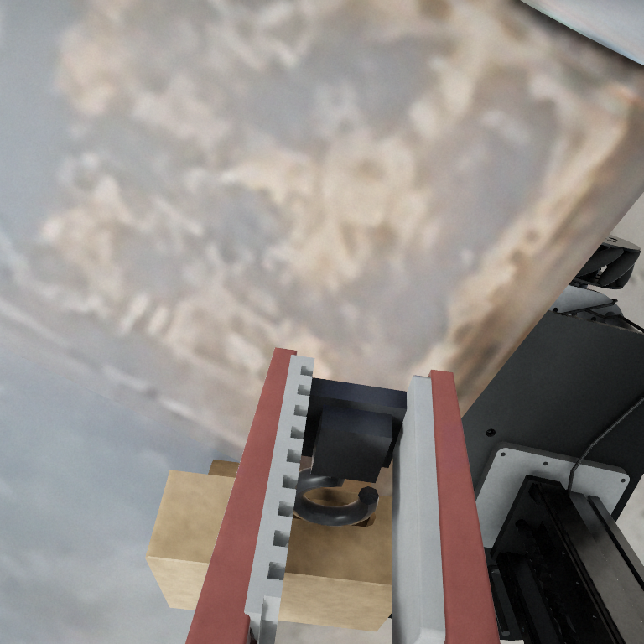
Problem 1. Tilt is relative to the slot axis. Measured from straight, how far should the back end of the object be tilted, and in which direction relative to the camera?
8°, toward the camera
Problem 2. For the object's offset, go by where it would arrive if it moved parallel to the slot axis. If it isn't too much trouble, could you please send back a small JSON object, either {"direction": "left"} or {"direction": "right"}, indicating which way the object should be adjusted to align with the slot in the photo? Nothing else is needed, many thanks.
{"direction": "right"}
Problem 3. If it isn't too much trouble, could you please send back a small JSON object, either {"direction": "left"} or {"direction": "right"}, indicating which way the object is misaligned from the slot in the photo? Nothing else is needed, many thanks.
{"direction": "left"}
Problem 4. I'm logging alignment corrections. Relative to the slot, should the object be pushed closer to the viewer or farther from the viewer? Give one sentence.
It should be pushed farther from the viewer.
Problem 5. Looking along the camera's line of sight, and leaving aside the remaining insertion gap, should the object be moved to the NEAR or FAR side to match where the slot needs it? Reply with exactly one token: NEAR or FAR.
FAR
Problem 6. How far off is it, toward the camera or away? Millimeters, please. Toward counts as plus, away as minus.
+3.3 mm
